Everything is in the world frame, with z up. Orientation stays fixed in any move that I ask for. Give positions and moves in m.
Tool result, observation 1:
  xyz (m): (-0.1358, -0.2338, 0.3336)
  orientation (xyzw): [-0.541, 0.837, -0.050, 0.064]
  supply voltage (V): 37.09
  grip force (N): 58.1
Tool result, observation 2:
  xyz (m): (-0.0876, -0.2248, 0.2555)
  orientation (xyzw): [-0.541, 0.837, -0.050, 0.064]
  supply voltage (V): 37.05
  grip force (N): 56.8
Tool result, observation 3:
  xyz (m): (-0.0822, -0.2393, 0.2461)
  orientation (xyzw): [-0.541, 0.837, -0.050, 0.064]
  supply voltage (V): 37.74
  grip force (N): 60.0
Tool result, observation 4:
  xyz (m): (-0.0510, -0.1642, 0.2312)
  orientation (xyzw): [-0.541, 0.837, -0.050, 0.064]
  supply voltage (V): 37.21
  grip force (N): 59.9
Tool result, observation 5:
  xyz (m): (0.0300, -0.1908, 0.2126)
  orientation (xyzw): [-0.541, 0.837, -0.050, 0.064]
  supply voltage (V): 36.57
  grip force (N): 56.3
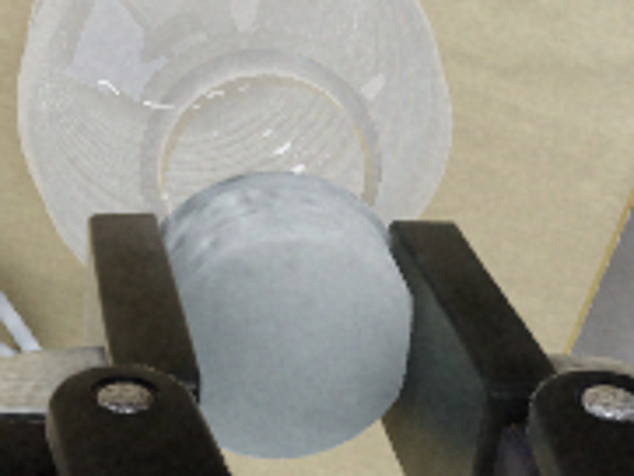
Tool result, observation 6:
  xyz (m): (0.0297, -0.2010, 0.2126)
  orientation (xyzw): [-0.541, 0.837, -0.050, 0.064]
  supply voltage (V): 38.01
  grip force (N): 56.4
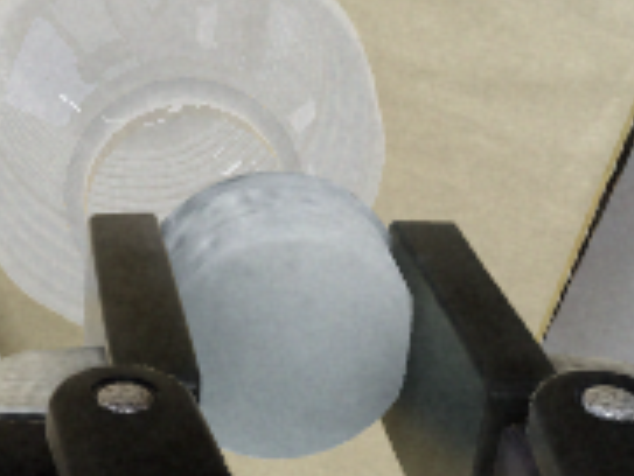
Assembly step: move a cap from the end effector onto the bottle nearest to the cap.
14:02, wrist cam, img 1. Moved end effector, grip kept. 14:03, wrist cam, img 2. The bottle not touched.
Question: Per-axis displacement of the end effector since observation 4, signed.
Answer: (0.0807, -0.0368, -0.0186)
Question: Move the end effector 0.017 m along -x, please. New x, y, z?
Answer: (0.0127, -0.2010, 0.2126)
